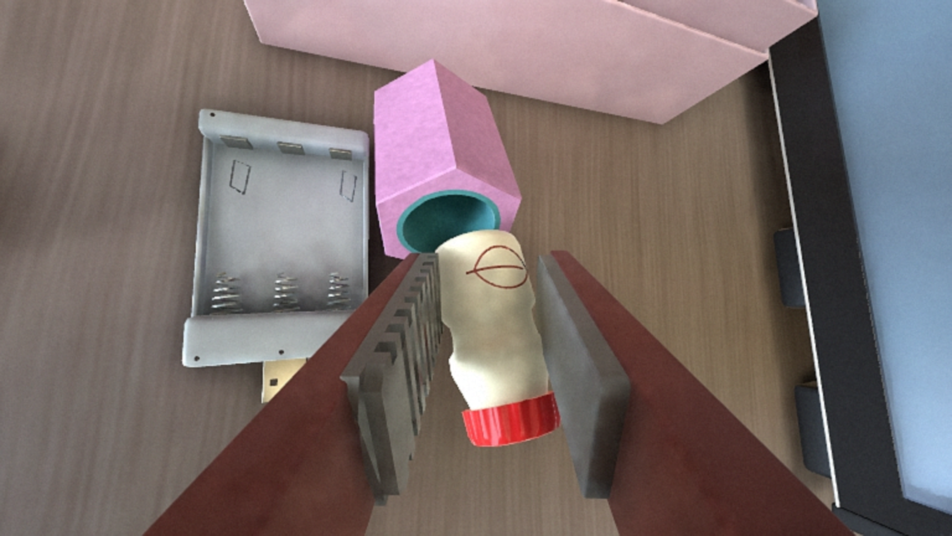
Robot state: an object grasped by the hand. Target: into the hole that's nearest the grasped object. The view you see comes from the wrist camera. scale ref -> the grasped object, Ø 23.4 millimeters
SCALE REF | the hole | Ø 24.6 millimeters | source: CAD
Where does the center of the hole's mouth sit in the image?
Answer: (449, 229)
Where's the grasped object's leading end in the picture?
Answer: (474, 248)
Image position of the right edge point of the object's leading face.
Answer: (515, 239)
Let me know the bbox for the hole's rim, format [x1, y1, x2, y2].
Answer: [402, 194, 494, 256]
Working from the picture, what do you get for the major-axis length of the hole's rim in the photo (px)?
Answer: 93 px
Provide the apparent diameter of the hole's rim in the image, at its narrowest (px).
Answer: 60 px
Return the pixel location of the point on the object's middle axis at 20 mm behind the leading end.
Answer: (491, 321)
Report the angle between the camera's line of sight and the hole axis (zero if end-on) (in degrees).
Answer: 51°
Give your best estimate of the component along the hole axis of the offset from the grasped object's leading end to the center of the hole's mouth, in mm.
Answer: 4.9 mm
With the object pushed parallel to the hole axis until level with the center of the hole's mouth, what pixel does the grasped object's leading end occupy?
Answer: (471, 233)
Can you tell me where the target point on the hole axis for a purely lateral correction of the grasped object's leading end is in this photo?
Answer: (452, 244)
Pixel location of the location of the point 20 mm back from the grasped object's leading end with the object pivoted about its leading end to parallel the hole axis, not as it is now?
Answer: (489, 317)
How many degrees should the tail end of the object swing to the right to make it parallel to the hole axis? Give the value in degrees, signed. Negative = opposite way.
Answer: -1
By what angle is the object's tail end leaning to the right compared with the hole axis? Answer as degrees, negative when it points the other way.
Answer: 1
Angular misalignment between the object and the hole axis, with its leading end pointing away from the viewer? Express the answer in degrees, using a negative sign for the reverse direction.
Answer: -10
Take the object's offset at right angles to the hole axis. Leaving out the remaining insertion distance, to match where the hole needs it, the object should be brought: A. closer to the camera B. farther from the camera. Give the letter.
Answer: A
